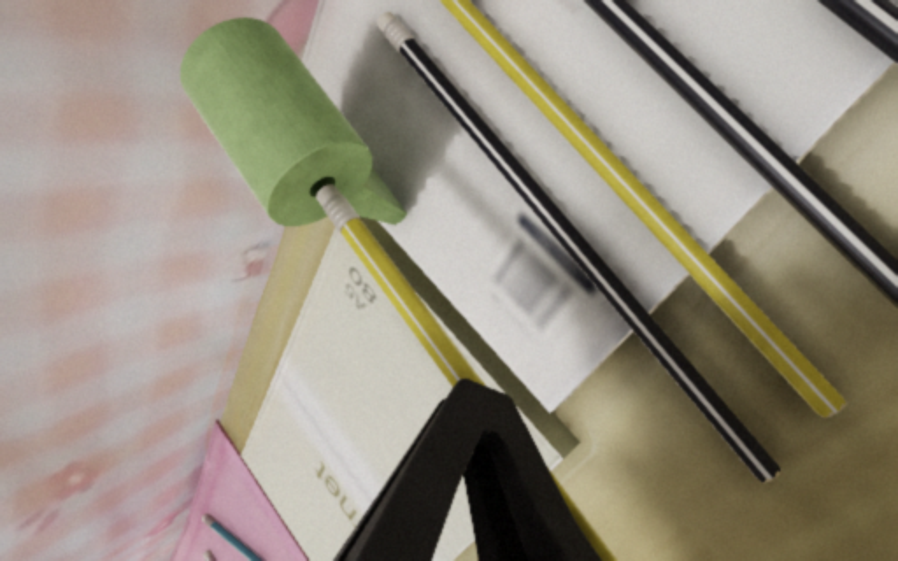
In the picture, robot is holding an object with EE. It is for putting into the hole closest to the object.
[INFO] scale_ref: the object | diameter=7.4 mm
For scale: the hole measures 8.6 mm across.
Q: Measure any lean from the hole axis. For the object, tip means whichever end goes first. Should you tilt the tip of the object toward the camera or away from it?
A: toward
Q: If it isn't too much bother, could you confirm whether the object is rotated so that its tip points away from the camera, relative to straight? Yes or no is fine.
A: Yes
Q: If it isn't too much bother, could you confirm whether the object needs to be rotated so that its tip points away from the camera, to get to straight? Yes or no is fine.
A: No
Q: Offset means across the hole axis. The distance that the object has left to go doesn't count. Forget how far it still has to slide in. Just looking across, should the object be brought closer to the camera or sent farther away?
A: closer
